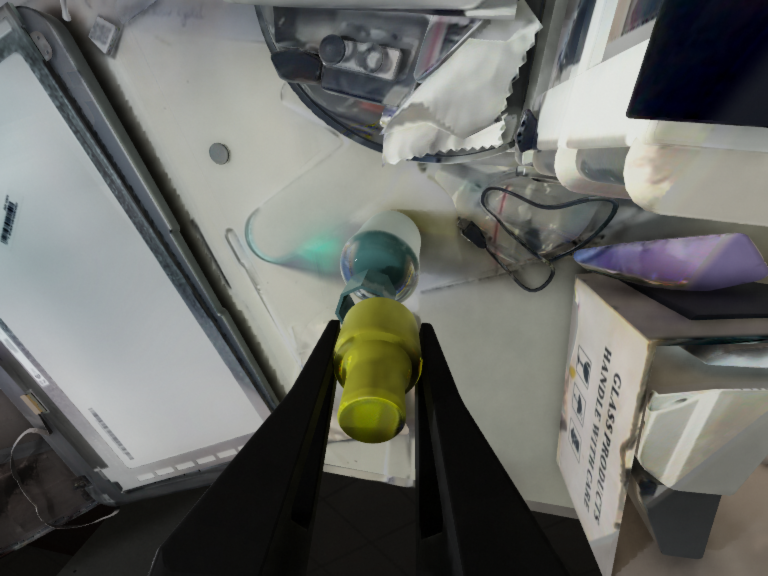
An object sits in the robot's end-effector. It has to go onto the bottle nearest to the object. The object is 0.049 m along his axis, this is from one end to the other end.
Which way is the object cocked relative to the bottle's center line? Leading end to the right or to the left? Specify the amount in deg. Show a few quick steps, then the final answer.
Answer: Leading end at (380, 332)
30 mm back along its center line: (375, 378)
If it were straight, that would be at (367, 379)
The difference has a component of 6.8 px to the right
At about 3.4 px/mm, that's 6.8 / 3.4 = 2.0 mm
Its tail end leans asin(2.0 / 30) = 4° that way, so its leading end points to the left
Answer: 4° left

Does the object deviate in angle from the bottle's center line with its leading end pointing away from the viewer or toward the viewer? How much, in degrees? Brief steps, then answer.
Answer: If it were straight, the object would be seen about 28° from end-on
It's seen about 27° from end-on
Its tail end leans 28 - 27 = 1° toward the viewer, so its leading end points away from the viewer
Answer: 1° away

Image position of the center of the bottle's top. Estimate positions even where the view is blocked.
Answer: (363, 312)

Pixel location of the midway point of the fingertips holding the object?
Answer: (379, 330)

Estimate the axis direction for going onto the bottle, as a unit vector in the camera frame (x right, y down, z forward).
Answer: [0.11, -0.35, 0.93]

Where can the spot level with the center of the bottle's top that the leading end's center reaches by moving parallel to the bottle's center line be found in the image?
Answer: (384, 316)

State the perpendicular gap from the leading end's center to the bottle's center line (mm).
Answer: 8.6
